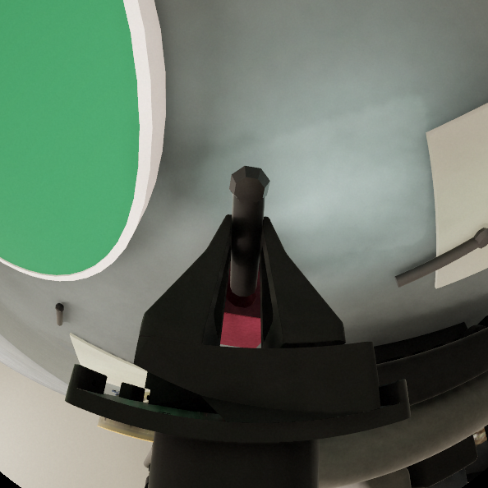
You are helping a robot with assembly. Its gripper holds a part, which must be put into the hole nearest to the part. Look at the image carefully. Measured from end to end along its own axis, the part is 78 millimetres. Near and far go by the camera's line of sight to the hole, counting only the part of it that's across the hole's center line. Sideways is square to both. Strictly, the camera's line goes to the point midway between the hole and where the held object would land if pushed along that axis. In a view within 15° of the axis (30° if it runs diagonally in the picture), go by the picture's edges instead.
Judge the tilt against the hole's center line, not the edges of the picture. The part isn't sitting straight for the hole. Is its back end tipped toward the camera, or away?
Away
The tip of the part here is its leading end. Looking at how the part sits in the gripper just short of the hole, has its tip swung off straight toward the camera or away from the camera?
Its tip has swung 3° toward the camera.
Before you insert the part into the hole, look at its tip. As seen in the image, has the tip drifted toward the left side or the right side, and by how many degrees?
The right side, 16 degrees
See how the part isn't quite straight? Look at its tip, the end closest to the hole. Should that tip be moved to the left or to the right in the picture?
Left
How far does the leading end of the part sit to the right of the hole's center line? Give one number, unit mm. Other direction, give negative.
-0.6
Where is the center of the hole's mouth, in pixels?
(240, 294)
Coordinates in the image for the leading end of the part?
(243, 287)
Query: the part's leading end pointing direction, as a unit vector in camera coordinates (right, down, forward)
[-0.05, 0.93, 0.37]
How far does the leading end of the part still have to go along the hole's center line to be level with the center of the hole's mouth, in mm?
8.4 mm
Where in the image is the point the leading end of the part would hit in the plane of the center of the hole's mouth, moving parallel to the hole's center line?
(239, 294)
